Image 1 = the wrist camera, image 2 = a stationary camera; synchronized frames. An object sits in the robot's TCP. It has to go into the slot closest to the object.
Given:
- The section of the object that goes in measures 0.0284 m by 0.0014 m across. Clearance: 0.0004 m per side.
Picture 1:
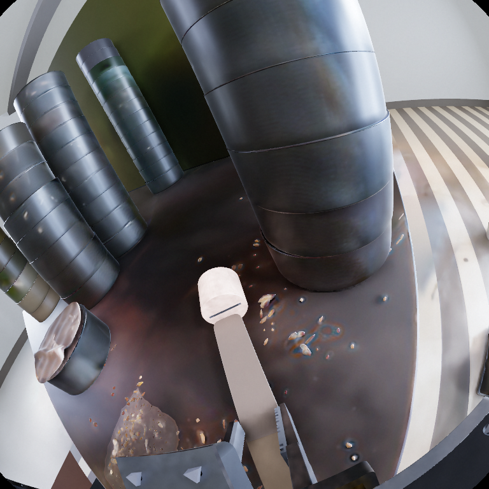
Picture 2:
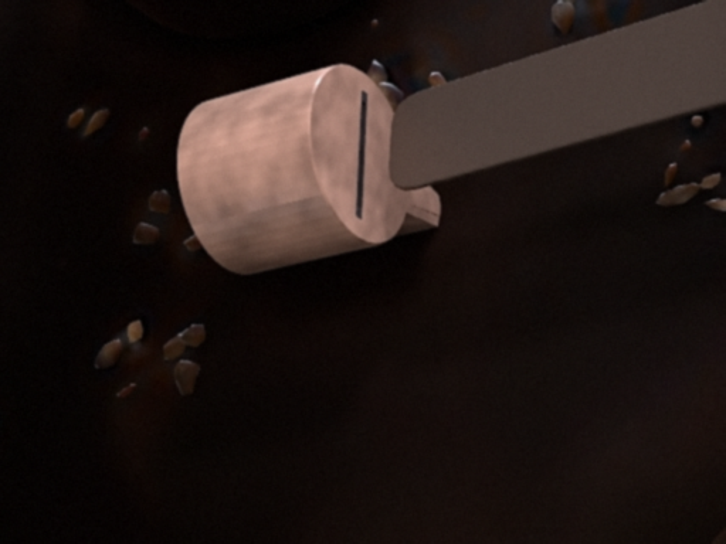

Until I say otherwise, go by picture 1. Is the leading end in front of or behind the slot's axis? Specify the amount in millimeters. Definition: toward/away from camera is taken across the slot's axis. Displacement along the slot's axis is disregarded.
0.3 mm in front
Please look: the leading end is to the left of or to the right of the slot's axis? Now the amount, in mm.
0.6 mm left
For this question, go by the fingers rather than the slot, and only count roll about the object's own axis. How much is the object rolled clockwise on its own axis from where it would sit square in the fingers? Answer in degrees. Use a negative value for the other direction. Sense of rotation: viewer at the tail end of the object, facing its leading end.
1.3
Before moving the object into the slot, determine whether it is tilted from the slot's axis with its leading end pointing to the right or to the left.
left
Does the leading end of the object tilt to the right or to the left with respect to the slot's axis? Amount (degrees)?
3.2° left
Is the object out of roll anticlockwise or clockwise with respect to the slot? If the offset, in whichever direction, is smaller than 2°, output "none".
clockwise
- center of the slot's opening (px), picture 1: x=224, y=310
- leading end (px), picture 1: x=225, y=317
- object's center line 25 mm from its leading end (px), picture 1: x=232, y=338
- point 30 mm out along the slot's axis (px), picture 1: x=230, y=335
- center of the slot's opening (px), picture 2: x=361, y=154
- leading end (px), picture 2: x=390, y=147
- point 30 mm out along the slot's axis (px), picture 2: x=465, y=127
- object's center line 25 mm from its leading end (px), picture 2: x=479, y=121
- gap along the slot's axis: 8.9 mm
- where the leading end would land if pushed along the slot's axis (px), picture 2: x=360, y=155
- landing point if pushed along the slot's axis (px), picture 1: x=224, y=310
